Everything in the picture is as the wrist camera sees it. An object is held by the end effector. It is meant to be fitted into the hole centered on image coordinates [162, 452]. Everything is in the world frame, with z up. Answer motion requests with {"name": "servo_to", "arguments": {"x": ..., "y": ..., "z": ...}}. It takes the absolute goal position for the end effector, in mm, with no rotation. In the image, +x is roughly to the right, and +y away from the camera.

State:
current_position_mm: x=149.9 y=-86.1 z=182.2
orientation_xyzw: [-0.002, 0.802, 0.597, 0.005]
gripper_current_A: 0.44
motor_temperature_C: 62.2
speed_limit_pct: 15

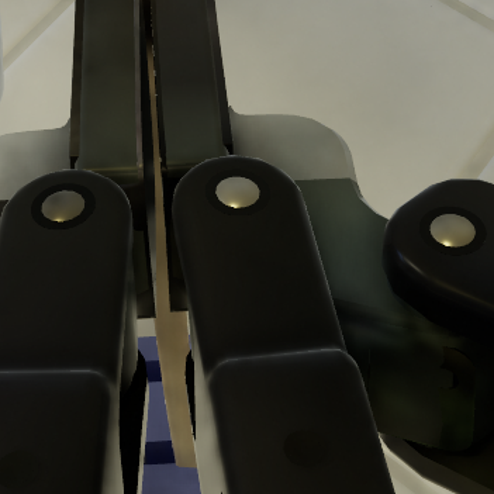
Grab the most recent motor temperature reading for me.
62.2 C
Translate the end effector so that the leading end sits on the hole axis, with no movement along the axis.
{"name": "servo_to", "arguments": {"x": 144.7, "y": -81.4, "z": 182.2}}
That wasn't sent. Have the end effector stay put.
{"name": "servo_to", "arguments": {"x": 149.9, "y": -86.1, "z": 182.2}}
